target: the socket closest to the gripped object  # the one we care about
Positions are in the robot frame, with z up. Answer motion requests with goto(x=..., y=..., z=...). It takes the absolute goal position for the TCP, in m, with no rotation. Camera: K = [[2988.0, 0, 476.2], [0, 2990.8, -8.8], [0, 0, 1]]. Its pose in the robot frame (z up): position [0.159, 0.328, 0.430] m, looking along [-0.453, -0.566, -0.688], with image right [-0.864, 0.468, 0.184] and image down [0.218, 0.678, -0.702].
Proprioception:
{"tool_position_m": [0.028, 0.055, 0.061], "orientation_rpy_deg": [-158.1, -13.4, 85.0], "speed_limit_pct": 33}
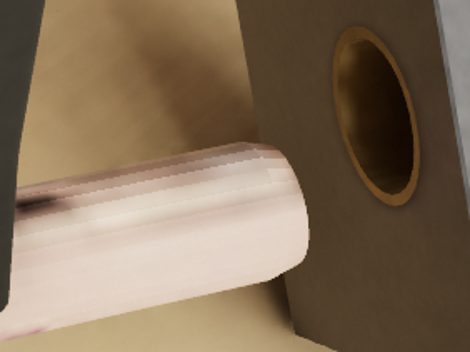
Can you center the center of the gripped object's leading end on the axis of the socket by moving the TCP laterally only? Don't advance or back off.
goto(x=0.028, y=0.052, z=0.074)

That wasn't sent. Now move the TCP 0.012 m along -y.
goto(x=0.028, y=0.043, z=0.061)
